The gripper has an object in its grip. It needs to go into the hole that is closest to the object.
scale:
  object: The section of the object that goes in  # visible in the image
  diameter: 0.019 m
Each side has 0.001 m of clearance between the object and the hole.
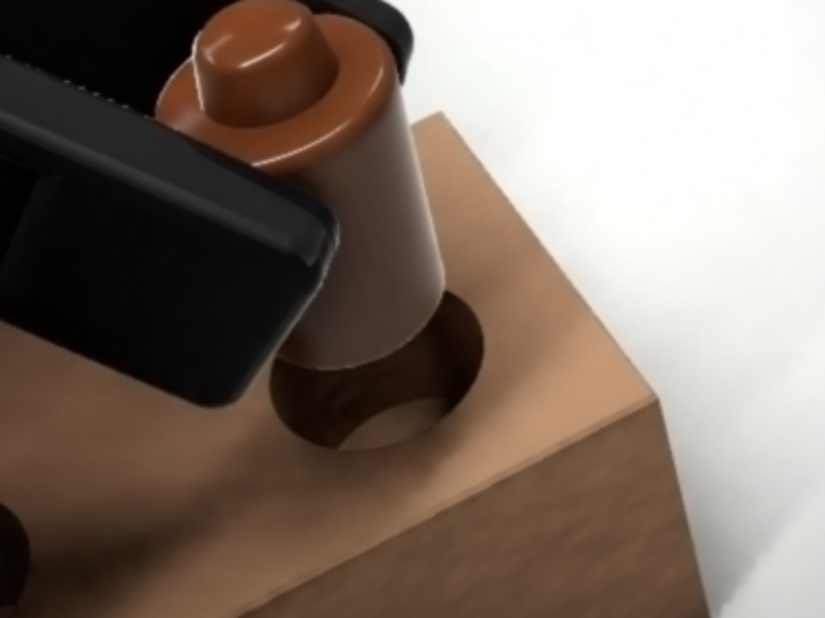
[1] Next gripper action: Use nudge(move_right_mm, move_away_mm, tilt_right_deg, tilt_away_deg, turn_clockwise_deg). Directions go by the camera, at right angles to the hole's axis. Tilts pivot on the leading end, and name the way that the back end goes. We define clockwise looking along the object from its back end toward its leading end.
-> nudge(0.1, 7.3, 0, -1, 0)
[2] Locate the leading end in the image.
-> (350,298)
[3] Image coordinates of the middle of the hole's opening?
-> (376,361)
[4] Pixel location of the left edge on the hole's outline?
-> (271,402)
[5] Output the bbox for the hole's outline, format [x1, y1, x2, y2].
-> [270, 281, 484, 449]
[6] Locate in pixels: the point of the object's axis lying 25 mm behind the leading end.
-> (268,76)
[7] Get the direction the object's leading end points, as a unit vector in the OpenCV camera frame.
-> [0.20, 0.76, 0.62]
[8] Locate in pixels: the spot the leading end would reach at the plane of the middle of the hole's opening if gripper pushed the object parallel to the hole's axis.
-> (395,415)
